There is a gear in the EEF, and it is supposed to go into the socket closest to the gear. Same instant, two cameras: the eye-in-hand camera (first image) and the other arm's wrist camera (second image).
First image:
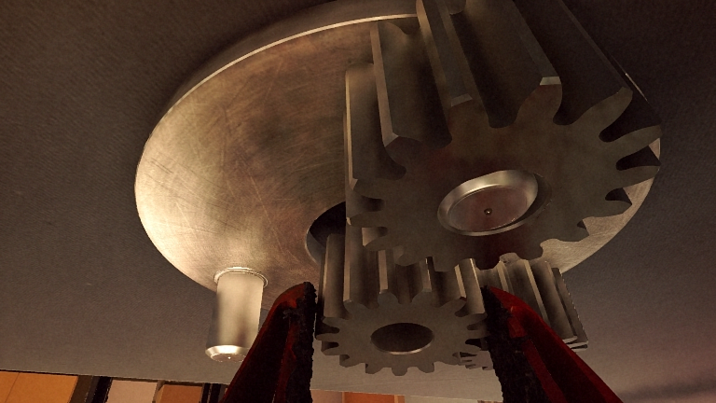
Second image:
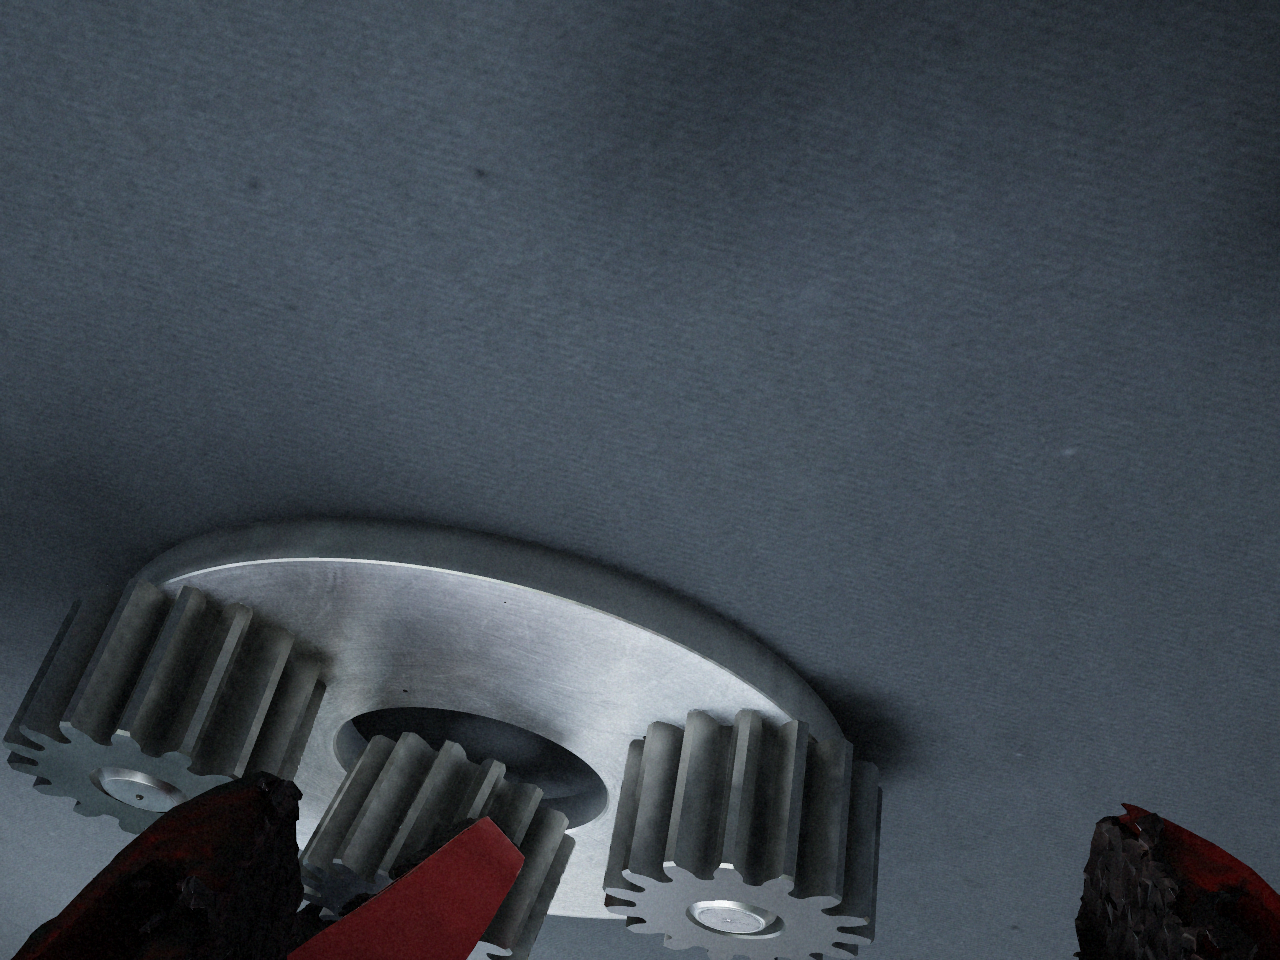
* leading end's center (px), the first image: (394, 258)
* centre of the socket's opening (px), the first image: (391, 243)
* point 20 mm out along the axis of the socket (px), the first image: (398, 308)
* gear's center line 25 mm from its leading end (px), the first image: (402, 338)
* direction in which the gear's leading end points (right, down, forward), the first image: [0.00, -0.68, 0.74]
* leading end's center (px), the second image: (467, 800)
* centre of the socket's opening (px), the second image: (470, 776)
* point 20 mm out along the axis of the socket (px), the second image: (442, 882)
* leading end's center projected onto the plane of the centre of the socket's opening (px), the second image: (473, 776)
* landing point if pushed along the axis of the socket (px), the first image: (392, 244)
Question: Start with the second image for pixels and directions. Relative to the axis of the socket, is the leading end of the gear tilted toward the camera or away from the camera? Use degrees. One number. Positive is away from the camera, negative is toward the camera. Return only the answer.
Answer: +1
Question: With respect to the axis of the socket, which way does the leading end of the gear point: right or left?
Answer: right
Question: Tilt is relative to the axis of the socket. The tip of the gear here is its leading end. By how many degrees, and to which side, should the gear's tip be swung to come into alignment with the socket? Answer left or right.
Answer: 11 degrees, left
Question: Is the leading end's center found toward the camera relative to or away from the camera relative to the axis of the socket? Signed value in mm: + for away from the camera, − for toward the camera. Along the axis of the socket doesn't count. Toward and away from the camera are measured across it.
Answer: 0
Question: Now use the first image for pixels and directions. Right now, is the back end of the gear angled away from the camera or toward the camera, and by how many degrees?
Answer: Toward the camera, 11 degrees
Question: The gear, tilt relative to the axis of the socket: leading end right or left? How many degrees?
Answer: right, 1°
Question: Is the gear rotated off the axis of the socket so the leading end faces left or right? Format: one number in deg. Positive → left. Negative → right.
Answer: -1
